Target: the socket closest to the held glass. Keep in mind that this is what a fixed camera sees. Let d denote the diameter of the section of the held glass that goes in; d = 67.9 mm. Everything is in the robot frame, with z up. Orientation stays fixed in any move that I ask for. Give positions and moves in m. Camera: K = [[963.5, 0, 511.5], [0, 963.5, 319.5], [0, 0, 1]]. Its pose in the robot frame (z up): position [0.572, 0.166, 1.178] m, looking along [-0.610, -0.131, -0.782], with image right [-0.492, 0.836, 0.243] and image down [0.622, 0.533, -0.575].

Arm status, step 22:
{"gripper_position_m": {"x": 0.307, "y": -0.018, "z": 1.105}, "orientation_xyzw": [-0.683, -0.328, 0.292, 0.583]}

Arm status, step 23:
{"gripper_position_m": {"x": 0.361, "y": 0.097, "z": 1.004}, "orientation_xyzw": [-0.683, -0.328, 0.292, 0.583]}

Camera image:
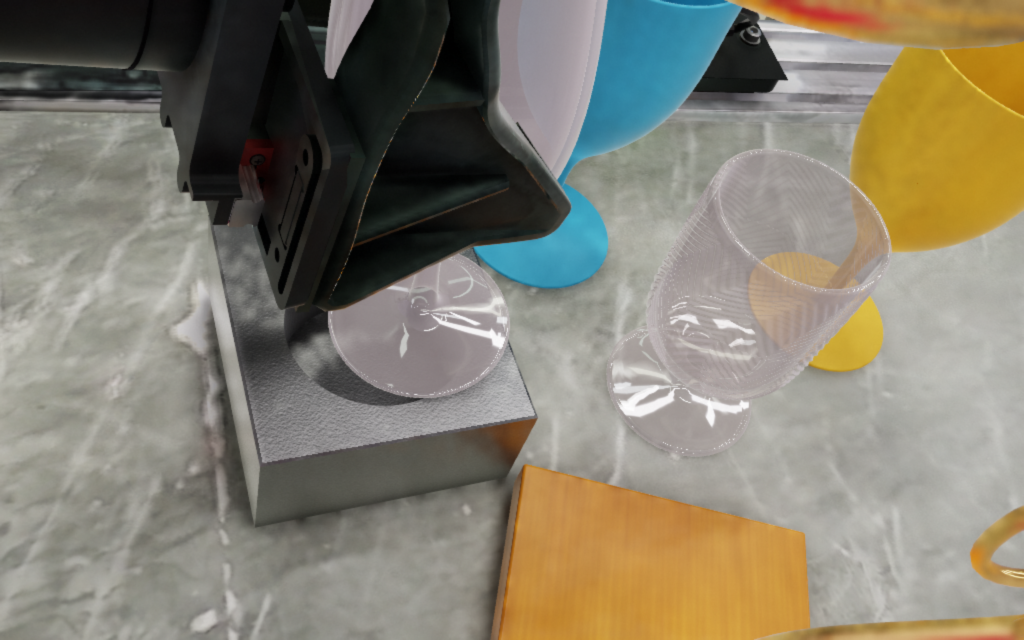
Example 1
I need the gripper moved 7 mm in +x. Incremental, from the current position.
{"x": 0.007, "y": 0.000, "z": 0.000}
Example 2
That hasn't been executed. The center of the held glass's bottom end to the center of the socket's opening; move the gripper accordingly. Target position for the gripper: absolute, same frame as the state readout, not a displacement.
{"x": 0.370, "y": 0.085, "z": 0.998}
